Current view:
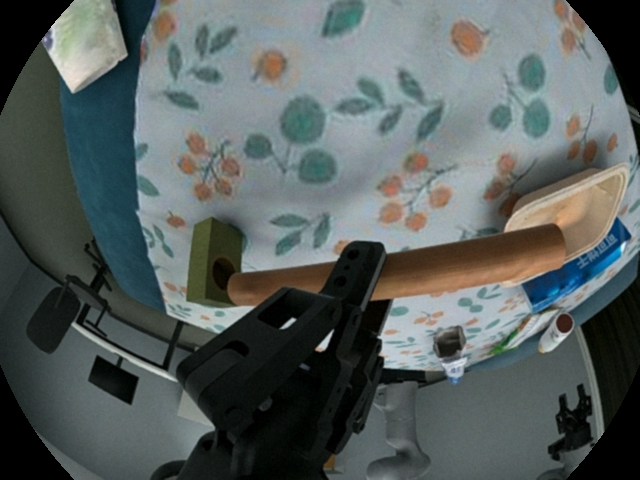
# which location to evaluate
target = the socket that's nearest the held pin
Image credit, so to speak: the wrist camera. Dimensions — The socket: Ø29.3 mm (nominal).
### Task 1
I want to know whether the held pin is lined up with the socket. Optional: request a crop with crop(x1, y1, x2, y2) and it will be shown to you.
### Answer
crop(180, 210, 350, 380)
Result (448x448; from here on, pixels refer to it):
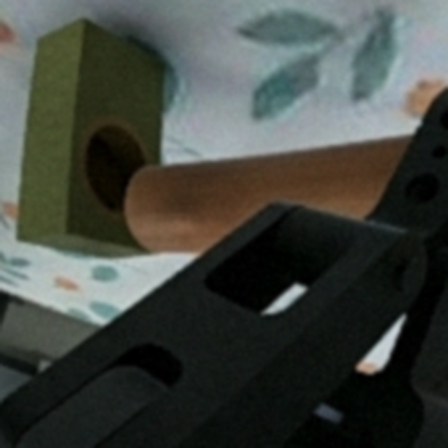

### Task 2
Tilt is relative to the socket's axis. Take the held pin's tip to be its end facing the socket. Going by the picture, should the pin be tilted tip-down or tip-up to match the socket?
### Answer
tip-down
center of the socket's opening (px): (118, 168)
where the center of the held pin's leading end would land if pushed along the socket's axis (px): (111, 216)
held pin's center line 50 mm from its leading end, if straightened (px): (293, 182)
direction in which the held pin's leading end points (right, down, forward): [-0.89, 0.17, 0.43]
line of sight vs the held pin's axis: 43°
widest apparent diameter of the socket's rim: 90 px
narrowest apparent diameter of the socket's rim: 60 px

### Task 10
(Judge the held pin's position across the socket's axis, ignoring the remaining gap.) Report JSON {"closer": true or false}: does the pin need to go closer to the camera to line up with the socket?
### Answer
{"closer": false}

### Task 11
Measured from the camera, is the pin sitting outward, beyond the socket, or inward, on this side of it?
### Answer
Inward
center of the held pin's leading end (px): (152, 208)
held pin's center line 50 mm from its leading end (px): (288, 199)
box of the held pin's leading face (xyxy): [121, 166, 181, 251]

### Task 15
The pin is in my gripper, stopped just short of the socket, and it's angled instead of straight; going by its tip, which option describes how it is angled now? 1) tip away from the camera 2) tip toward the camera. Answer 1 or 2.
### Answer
1

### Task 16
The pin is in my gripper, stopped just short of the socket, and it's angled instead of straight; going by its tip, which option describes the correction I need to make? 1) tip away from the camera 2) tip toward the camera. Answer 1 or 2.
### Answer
2
